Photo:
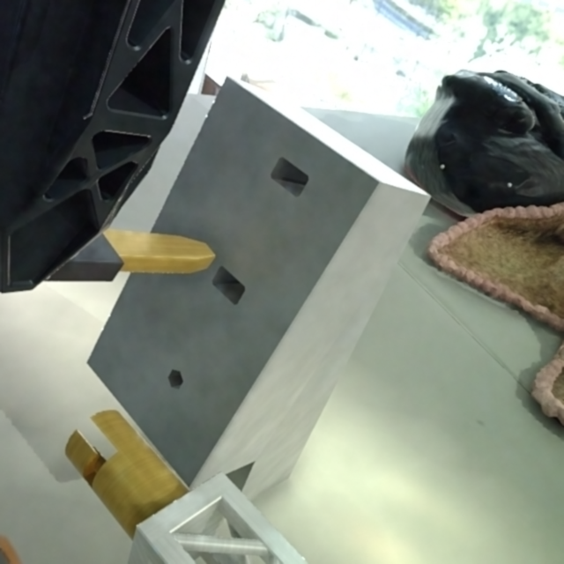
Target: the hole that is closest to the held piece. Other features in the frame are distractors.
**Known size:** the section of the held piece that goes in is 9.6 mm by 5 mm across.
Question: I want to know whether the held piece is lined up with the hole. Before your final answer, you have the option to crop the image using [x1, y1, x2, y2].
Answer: [80, 150, 290, 360]
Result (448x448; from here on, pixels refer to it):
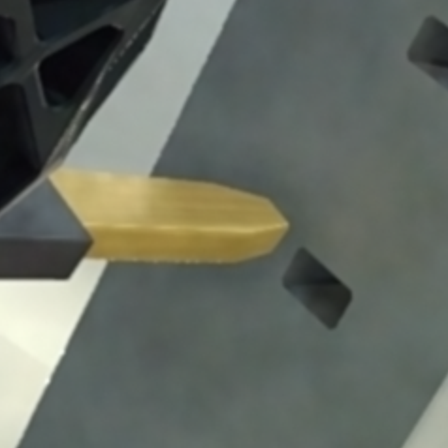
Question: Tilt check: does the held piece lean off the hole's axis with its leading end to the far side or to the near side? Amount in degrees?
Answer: Far side, 1 degree
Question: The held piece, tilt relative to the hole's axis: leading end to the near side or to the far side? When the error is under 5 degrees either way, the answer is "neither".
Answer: neither
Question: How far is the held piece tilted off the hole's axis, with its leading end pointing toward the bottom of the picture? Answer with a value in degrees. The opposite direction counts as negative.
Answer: 1
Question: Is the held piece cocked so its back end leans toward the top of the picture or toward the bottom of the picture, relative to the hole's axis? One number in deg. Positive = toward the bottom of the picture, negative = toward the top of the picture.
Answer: -1
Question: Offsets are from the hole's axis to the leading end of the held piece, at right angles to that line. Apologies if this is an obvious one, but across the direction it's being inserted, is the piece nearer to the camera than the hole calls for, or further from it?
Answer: further
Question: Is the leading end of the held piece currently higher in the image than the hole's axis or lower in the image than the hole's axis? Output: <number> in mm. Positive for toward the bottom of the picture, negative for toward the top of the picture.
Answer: -7.9
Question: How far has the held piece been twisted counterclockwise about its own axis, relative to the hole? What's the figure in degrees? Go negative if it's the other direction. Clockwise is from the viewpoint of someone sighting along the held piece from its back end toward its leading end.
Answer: -8
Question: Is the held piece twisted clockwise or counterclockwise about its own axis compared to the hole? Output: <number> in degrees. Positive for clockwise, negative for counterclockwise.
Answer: 8
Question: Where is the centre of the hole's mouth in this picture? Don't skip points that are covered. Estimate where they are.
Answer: (316, 288)
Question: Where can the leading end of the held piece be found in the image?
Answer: (269, 225)
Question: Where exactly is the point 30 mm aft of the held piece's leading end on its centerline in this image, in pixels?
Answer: (82, 214)
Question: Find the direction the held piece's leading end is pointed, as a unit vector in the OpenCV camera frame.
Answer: [0.54, 0.00, 0.84]
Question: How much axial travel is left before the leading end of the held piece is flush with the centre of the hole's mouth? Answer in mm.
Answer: 6.3 mm
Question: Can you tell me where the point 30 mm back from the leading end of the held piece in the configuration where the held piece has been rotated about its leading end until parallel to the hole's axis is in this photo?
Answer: (79, 220)
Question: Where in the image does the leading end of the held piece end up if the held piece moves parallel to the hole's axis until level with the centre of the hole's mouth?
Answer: (302, 226)
